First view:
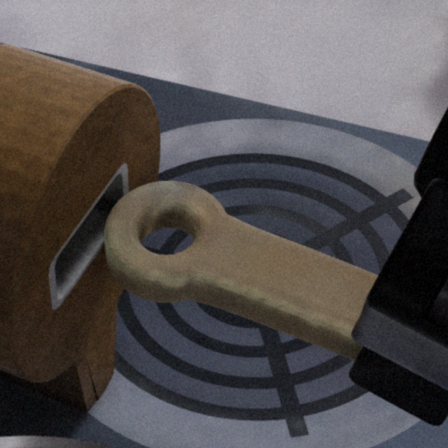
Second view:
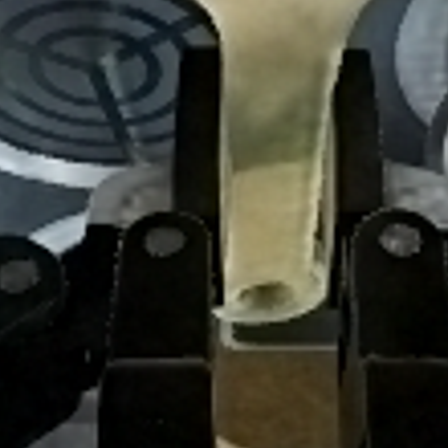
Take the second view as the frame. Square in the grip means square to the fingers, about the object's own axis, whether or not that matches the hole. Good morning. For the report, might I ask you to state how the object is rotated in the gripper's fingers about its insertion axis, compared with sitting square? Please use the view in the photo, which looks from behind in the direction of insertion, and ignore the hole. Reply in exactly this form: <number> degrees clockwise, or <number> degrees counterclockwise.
7.2 degrees counterclockwise
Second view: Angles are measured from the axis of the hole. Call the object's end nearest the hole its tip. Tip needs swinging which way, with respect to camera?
Away from the camera.
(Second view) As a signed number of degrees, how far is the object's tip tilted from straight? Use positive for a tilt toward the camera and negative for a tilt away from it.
+3.7°
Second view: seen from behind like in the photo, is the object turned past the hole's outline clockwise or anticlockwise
anticlockwise
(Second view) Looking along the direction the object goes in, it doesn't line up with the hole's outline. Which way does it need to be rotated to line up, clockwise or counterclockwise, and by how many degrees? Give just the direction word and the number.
clockwise 7.1
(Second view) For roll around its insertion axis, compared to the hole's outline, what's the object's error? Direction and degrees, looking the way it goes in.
Counterclockwise 7.1°
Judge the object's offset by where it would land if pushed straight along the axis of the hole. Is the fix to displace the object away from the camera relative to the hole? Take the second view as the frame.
No
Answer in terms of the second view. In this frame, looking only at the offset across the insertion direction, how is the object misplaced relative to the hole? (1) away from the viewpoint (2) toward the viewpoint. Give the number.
1
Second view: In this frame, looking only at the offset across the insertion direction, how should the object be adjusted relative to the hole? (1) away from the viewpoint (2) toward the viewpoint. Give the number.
2
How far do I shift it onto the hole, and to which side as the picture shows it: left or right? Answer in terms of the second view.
9 mm to the right
